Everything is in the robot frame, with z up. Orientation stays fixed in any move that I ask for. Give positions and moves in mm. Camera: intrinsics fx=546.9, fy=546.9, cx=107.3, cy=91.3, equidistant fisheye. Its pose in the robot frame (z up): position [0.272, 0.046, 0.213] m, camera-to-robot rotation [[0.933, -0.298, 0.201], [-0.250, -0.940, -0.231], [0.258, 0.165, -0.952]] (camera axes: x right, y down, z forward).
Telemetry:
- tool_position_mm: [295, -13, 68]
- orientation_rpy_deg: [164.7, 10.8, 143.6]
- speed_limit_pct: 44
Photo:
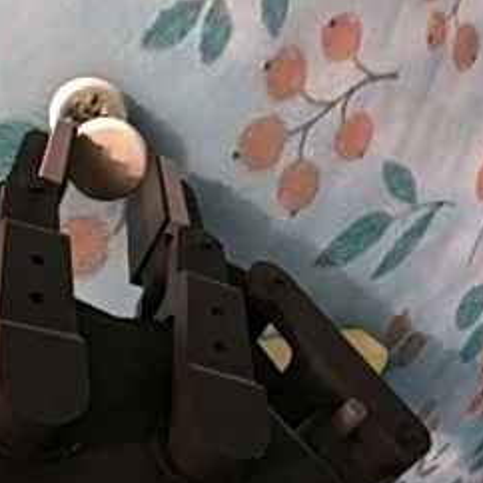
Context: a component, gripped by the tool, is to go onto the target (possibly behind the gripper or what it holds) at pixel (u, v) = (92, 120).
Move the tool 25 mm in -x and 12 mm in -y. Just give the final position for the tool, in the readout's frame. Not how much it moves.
[270, -25, 68]
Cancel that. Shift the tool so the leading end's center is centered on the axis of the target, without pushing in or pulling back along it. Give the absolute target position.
[295, -2, 68]
